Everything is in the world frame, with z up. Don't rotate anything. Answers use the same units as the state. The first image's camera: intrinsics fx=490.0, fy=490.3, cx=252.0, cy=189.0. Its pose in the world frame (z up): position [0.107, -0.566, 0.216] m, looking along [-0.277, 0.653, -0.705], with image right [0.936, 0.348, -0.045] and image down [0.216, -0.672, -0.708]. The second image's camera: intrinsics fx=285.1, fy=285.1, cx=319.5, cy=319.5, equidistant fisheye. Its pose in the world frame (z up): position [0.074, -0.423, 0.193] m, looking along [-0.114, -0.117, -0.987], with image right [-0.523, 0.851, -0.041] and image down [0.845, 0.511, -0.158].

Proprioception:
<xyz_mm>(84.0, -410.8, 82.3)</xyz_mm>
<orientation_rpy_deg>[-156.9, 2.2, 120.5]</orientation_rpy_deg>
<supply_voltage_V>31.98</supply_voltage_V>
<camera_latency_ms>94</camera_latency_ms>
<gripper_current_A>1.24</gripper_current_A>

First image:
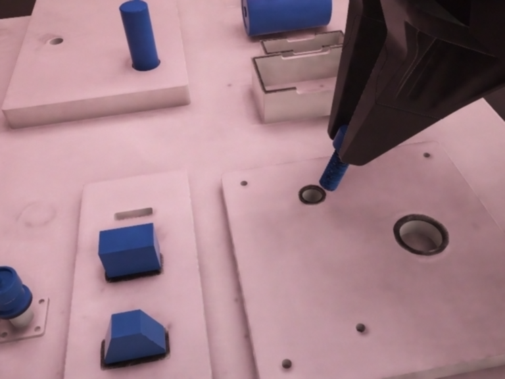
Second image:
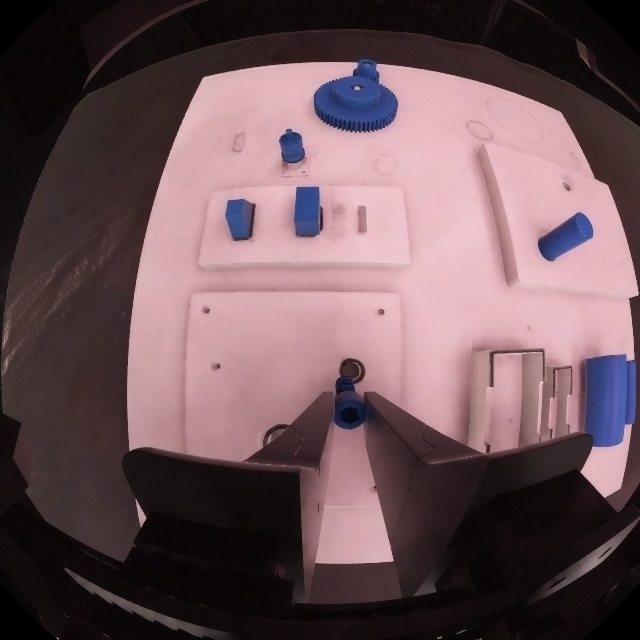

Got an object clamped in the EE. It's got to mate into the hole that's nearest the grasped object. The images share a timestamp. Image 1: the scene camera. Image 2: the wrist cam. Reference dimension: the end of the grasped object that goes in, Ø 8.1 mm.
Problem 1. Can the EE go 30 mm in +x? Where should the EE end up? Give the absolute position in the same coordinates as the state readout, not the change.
(114.0, -410.8, 82.3)
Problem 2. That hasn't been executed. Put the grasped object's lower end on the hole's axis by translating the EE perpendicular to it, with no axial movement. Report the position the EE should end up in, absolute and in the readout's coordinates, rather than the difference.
(77.3, -410.2, 82.3)
